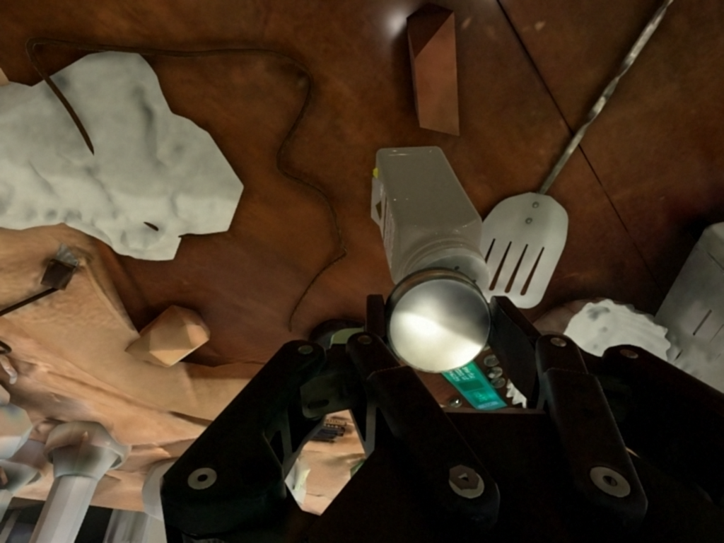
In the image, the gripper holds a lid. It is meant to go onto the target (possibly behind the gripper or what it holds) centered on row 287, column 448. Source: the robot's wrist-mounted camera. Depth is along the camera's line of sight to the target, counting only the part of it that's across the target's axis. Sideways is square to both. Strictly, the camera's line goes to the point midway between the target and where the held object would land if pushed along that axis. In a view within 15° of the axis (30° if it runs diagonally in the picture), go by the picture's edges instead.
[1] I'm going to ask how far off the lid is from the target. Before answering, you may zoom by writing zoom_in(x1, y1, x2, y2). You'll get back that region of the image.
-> zoom_in(310, 220, 550, 460)
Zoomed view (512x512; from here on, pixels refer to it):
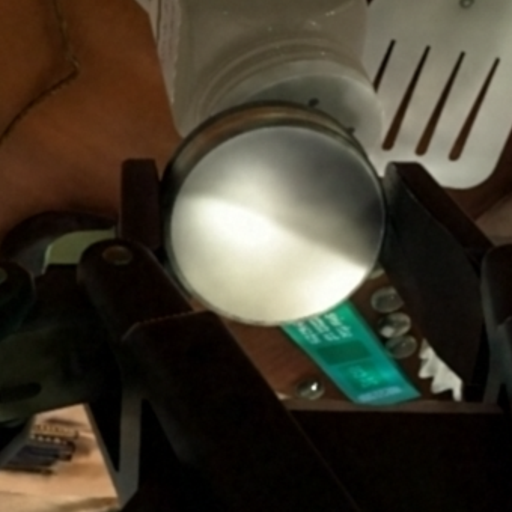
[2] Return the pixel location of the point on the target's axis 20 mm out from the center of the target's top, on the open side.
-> (324, 215)
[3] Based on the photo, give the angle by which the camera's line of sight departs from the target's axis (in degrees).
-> 49 degrees
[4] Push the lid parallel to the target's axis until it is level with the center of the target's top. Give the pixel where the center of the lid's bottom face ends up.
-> (247, 151)
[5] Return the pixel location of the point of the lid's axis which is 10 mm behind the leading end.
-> (275, 225)
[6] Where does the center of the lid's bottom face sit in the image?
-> (265, 204)
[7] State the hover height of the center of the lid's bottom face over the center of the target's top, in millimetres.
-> 15 mm
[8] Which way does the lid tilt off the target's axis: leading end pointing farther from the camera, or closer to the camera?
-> Farther
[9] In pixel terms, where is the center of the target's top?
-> (296, 143)
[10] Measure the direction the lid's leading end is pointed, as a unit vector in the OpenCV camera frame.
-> [0.01, -0.27, 0.96]
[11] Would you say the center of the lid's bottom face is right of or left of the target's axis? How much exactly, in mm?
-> Left, 10 mm
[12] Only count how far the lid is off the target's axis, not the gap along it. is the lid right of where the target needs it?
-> no
